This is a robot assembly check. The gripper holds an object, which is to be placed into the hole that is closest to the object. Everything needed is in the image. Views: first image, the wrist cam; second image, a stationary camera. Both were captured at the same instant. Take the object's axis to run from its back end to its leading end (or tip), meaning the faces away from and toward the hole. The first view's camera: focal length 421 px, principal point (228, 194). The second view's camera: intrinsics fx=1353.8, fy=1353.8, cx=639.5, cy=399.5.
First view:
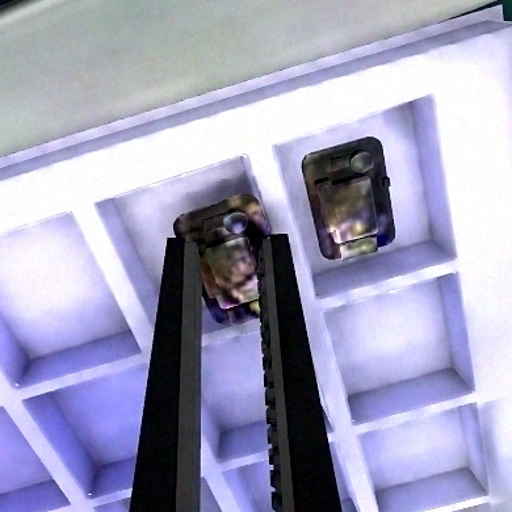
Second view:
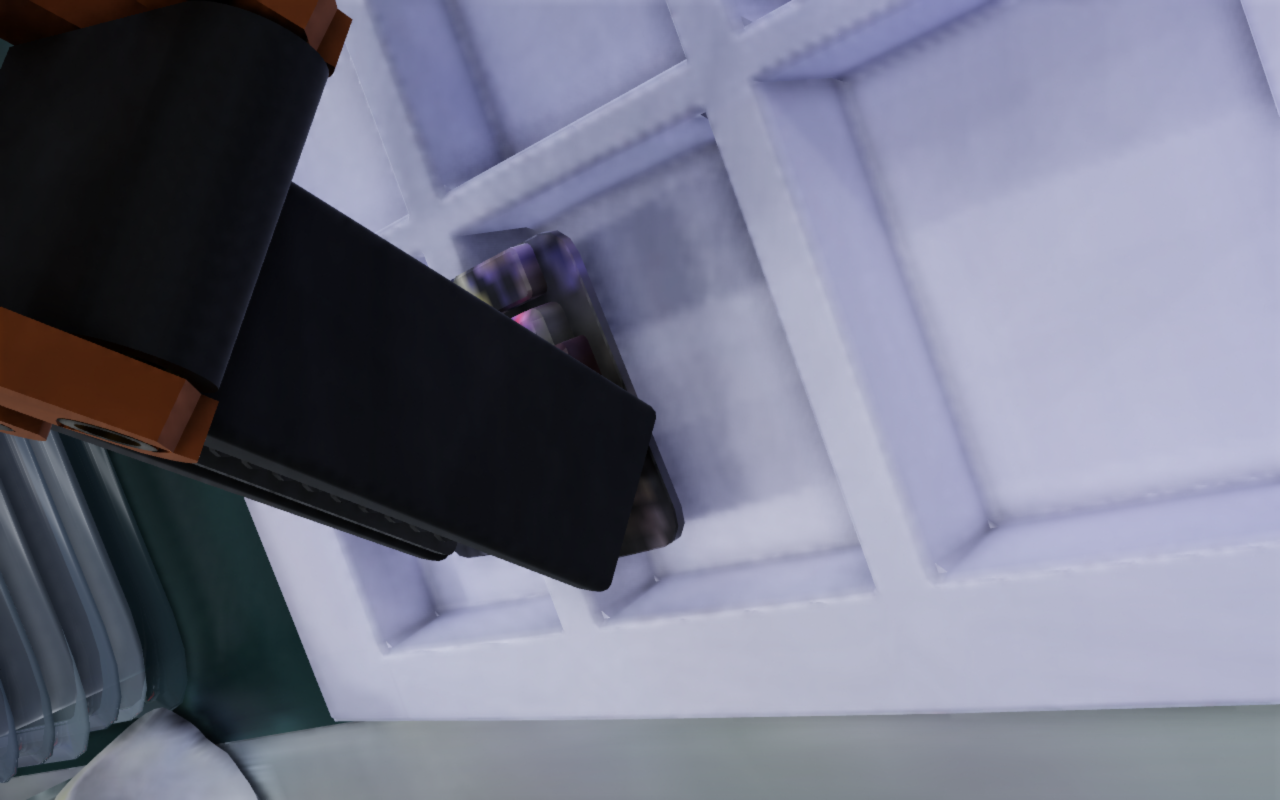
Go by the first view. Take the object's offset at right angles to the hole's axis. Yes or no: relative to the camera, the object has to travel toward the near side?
No
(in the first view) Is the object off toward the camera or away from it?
toward
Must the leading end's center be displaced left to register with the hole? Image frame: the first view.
Yes
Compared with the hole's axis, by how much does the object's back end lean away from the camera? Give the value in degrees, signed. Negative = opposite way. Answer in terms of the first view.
-1
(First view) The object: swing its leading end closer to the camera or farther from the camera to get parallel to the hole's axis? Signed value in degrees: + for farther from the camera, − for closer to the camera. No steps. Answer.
-1
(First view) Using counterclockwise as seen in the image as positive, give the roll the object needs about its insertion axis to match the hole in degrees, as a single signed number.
-2
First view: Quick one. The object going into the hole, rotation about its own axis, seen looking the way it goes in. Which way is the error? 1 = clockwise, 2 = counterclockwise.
2
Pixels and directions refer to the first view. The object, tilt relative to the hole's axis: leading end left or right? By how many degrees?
1° right
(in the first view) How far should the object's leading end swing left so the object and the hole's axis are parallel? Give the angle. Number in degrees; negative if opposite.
+1
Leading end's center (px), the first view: (234, 260)
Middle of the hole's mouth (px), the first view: (200, 258)
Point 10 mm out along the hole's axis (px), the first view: (200, 275)
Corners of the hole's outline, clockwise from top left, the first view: (92, 203), (247, 153), (295, 306), (161, 347)
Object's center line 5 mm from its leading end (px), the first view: (235, 269)
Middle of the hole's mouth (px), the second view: (642, 396)
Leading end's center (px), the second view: (560, 406)
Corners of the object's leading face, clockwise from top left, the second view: (439, 287), (566, 220), (694, 537), (555, 570)
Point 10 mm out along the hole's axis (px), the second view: (584, 420)
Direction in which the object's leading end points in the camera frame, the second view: [0.65, -0.29, 0.70]
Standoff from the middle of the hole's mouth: 4.0 mm
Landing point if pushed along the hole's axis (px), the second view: (583, 397)
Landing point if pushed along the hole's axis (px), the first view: (233, 254)
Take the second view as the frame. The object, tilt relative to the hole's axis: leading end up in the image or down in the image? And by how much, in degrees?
1° up
